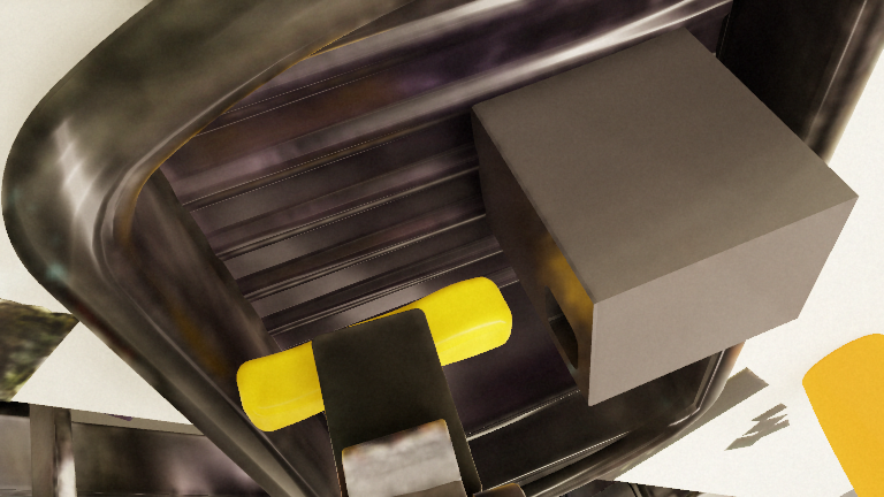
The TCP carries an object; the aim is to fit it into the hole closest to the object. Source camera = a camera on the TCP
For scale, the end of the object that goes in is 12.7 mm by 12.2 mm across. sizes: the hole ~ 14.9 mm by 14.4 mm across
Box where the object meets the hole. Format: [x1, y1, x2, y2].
[380, 130, 640, 390]
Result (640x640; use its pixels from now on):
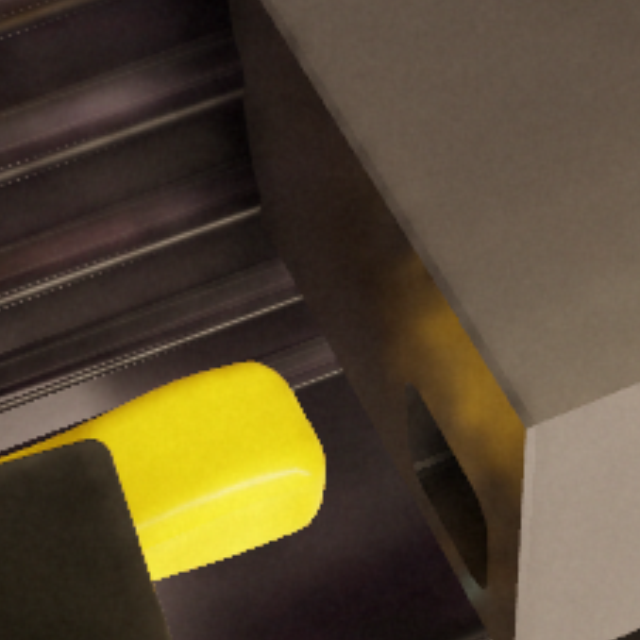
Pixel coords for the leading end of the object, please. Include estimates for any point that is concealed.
(307, 433)
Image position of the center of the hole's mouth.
(446, 487)
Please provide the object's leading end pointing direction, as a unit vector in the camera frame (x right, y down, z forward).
[0.93, -0.33, 0.16]
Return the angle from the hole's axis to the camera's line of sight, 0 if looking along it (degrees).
77.6°
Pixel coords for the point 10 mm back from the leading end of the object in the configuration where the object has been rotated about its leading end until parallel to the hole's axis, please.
(193, 479)
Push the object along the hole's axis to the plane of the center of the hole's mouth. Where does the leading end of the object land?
(400, 395)
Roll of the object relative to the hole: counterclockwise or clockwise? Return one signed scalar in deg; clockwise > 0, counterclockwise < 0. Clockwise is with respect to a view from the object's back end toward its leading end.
6.0
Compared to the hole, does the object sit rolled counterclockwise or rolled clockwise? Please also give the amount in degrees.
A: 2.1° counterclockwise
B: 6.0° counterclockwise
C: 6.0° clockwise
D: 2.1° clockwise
C
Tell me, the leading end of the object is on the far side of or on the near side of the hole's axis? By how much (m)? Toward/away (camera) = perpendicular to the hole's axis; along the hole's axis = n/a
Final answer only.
far side, 0.0024 m
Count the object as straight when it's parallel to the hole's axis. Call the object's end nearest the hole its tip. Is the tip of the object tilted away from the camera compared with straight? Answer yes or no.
yes
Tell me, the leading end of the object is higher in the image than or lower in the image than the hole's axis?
higher
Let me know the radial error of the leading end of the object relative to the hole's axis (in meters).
0.0085 m
